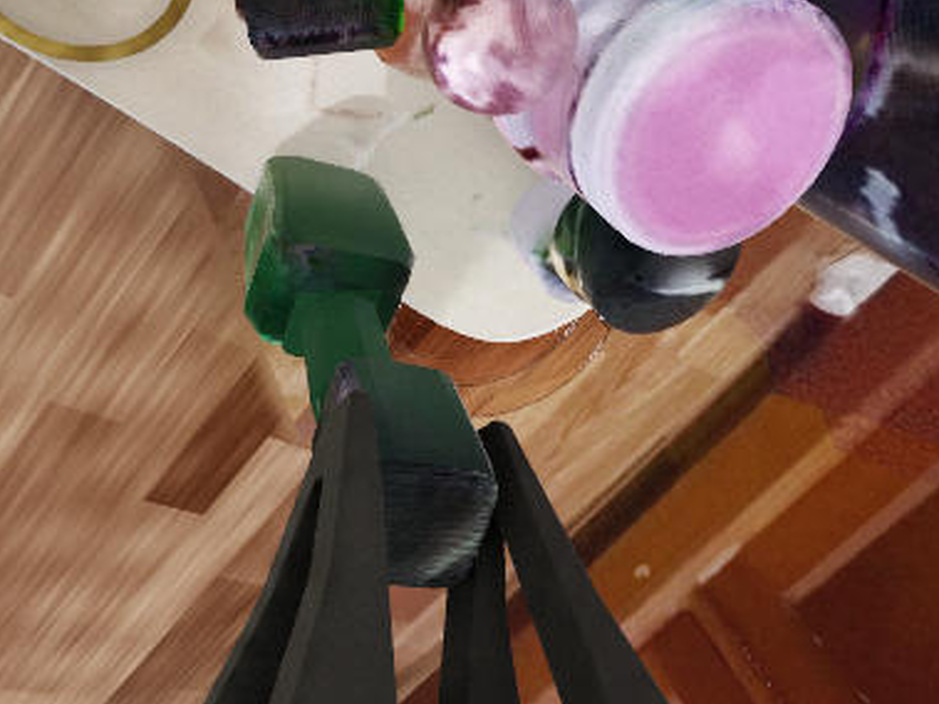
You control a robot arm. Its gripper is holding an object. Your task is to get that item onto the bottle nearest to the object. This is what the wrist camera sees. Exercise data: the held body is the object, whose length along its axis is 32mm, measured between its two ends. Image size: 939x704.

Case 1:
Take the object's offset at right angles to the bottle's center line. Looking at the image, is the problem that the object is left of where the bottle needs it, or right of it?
It's right of it.
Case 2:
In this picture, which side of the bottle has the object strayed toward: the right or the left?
It has strayed toward the right.
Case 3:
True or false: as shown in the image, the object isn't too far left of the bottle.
True
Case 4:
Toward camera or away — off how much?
3.0 mm toward the camera.
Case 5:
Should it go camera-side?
No.
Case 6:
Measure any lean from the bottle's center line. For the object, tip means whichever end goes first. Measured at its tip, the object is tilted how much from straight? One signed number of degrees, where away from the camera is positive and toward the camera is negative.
+13°
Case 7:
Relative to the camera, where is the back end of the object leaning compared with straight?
Toward the camera
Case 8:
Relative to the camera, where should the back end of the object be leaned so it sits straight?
Away from the camera
